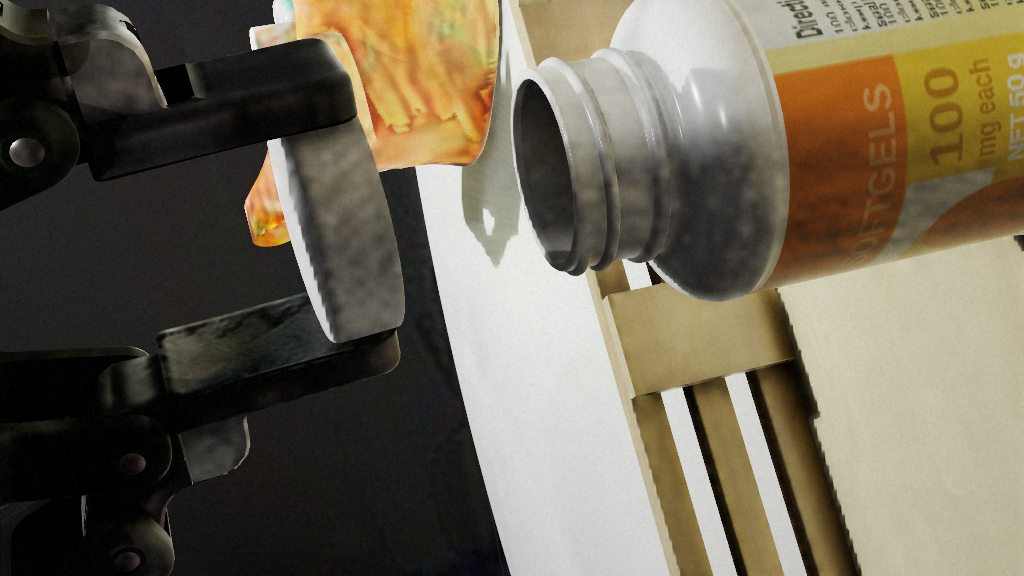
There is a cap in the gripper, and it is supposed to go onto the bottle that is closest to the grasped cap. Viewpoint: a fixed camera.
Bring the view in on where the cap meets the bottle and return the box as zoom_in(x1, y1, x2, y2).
zoom_in(250, 0, 670, 420)
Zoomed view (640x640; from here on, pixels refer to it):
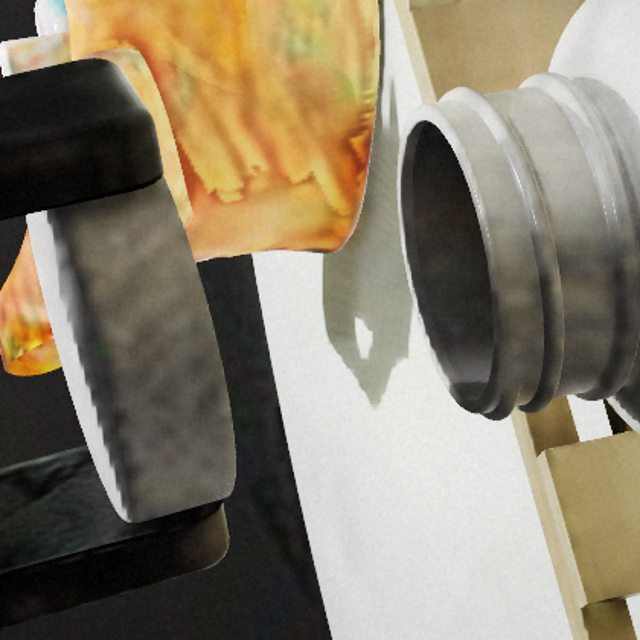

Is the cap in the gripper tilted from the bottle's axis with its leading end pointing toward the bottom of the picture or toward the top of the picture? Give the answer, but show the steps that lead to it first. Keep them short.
Leading end at (174, 312)
10 mm back along its center line: (82, 336)
If it were straight, that would be at (81, 330)
The difference has a component of 6.5 px toward the bottom of the picture
At about 9.62 px/mm, that's 6.5 / 9.62 = 0.7 mm
Its tail end leans asin(0.7 / 10) = 4° that way, so its leading end points toward the top of the picture
Final answer: up

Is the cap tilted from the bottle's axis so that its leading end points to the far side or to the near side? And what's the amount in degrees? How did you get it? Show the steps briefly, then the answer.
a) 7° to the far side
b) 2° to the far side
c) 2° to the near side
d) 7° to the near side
Leading end at (174, 312)
10 mm back along its center line: (82, 336)
If it were straight, that would be at (81, 330)
The difference has a component of 0.2 px to the near side
At about 0.73 px/mm, that's 0.2 / 0.73 = 0.3 mm
Its tail end leans asin(0.3 / 10) = 2° that way, so its leading end points to the far side
Final answer: b

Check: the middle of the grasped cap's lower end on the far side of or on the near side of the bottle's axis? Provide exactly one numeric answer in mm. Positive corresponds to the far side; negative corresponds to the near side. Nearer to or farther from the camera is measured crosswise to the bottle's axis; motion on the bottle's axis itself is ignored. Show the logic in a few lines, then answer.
Leading end at (174, 312), bottle at (443, 262)
Gap along the axis ≈ 31.3 mm
Pushed straight on, it lands at (454, 260)
Its miss has a component of 10.6 px to the near side
Scale that way ≈ 2.51 px/mm
Offset = 10.6 / 2.51 = 4.2 mm
Final answer: -4.2

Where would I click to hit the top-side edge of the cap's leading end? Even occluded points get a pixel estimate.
(124, 123)

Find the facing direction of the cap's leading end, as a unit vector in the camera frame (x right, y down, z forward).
[0.93, -0.27, 0.26]
